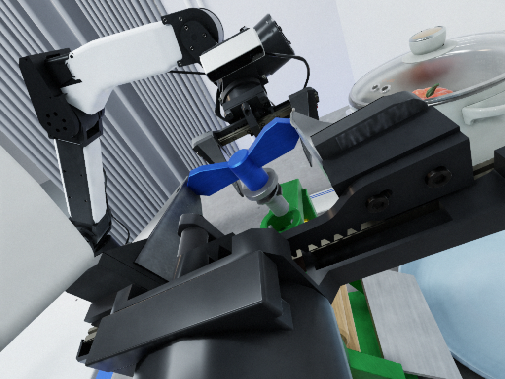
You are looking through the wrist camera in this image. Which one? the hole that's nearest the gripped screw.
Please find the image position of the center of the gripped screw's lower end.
(282, 210)
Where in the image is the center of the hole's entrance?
(279, 220)
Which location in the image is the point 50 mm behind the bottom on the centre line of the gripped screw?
(239, 160)
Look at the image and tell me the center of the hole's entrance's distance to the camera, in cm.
18.4 cm
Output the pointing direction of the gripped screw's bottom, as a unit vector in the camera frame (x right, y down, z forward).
[0.56, 0.62, 0.55]
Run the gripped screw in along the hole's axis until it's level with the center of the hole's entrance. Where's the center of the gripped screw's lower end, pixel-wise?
(285, 216)
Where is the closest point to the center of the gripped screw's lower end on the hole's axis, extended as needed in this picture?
(276, 214)
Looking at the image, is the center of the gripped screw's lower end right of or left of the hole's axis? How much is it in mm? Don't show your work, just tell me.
Right, 5.2 mm
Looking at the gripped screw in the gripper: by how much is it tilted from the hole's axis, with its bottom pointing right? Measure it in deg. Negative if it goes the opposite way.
11
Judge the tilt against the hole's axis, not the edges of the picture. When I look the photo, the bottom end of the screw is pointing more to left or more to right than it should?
right
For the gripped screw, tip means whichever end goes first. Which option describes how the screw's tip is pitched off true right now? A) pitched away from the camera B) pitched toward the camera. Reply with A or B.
A
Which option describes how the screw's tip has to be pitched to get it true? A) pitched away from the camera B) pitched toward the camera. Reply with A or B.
B
